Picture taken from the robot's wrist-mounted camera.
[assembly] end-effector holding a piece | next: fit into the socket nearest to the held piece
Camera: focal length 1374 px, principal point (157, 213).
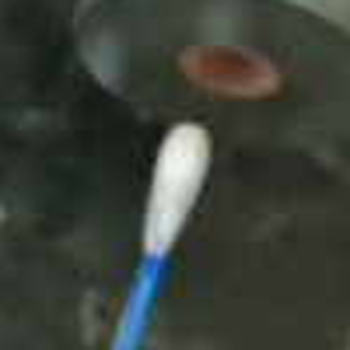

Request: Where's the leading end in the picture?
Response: (193, 126)

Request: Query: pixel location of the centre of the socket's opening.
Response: (229, 71)

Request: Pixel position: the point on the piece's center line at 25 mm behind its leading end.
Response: (132, 325)

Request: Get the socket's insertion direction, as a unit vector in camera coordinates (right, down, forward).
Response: [0.24, -0.90, 0.37]

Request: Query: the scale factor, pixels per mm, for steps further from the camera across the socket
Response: 4.0

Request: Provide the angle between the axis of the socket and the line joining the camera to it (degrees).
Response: 62°

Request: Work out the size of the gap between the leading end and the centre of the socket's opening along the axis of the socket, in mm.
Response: 6 mm

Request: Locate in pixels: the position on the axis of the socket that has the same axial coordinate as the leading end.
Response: (218, 115)

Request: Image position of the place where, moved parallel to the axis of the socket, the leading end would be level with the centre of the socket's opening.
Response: (205, 83)

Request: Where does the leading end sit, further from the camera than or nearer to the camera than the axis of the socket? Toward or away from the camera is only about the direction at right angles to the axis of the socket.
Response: Further

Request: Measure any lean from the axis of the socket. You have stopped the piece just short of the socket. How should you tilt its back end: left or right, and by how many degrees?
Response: Right, 3°

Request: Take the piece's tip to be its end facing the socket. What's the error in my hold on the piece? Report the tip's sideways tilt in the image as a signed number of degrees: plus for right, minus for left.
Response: 3°

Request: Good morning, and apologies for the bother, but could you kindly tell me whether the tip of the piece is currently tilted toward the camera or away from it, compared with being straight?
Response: Toward
